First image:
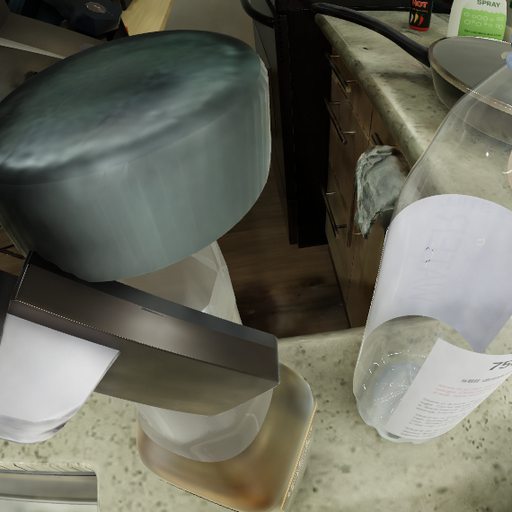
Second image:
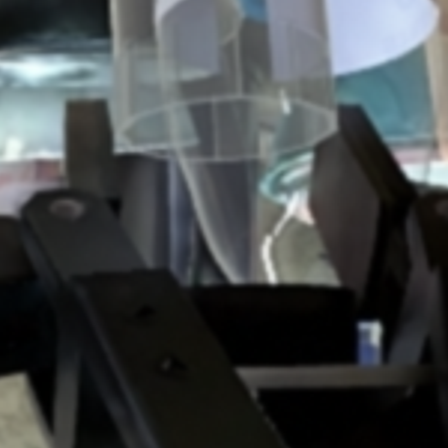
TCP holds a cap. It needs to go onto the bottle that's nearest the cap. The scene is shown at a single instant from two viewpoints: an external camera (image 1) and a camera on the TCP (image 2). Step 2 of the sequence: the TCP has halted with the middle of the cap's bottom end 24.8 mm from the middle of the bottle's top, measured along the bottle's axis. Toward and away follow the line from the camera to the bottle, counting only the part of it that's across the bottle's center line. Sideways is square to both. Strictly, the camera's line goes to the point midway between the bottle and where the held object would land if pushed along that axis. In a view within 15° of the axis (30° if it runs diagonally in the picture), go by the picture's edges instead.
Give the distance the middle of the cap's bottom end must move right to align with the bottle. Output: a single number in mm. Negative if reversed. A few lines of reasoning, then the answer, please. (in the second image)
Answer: Leading end at (228, 297), bottle at (226, 132)
Gap along the axis ≈ 24.8 mm
Pushed straight on, it lands at (222, 145)
Its miss has a component of 4.8 px left
Scale that way ≈ 6.23 px/mm
Offset = 4.8 / 6.23 = 0.8 mm
Final answer: 0.8

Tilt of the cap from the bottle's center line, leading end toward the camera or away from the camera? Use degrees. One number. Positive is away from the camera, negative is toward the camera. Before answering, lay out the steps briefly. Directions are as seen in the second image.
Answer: If it were straight, the cap would be seen about 83° from end-on
It's seen about 85° from end-on
Its back end leans 85 - 83 = 2° away from the camera, so its leading end points toward the camera
Final answer: -2

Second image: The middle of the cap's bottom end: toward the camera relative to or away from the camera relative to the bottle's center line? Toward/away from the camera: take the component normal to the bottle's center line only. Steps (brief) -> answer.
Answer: The second image: leading end at (228, 297), bottle at (226, 132)
The first image: leading end at (133, 172), bottle at (138, 278)
Let g be the gap along the axis, d the offset away from the second image's camera, and s the offset to the right in the second image
s ≈ -0.8 mm
In the second image it looks 25.9 mm out along the axis: 0.96 g + 0.28 d = 25.9
In the first image it looks 6.7 mm across the axis (right is positive): 0.94 d + 0.35 s = 6.7
Solving: g = 24.8 mm, d = 7.4 mm
Final answer: Away
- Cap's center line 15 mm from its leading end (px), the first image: (105, 85)
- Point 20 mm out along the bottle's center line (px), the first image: (100, 204)
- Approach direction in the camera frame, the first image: [0.06, 0.59, 0.81]
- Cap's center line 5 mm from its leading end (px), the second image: (228, 328)
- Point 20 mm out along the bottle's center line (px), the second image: (232, 259)
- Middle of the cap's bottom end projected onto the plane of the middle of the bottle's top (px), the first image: (174, 272)
